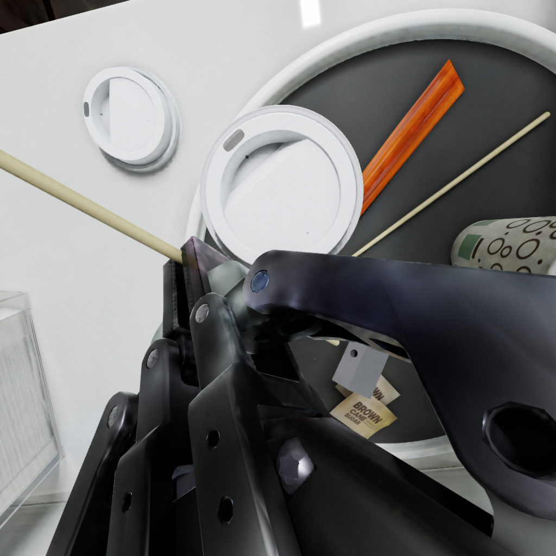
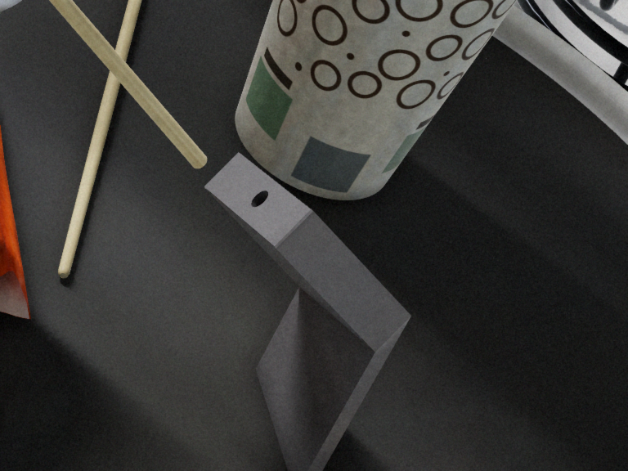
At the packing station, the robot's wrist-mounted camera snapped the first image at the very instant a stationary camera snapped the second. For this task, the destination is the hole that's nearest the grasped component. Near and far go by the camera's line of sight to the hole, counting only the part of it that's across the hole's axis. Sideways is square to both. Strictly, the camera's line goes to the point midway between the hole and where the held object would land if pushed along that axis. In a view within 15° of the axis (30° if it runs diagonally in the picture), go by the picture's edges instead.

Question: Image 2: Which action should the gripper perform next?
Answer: Swing the grasped component's rear end 3° left and 3° farther from the camera, pivoting on its leading end. Move the grasped component 5 mm right. Then push it straight in.
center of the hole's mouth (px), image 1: (353, 353)
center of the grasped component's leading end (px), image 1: (336, 342)
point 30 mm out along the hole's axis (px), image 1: (337, 342)
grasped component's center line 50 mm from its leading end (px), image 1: (301, 323)
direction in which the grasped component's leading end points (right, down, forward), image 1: [0.59, 0.41, 0.69]
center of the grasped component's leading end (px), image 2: (201, 163)
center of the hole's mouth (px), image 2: (259, 198)
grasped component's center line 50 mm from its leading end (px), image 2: (96, 42)
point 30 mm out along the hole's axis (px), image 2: (194, 130)
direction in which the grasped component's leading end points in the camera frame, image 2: [0.55, 0.65, 0.53]
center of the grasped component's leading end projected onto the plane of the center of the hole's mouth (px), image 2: (246, 211)
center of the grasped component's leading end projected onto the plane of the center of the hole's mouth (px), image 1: (348, 350)
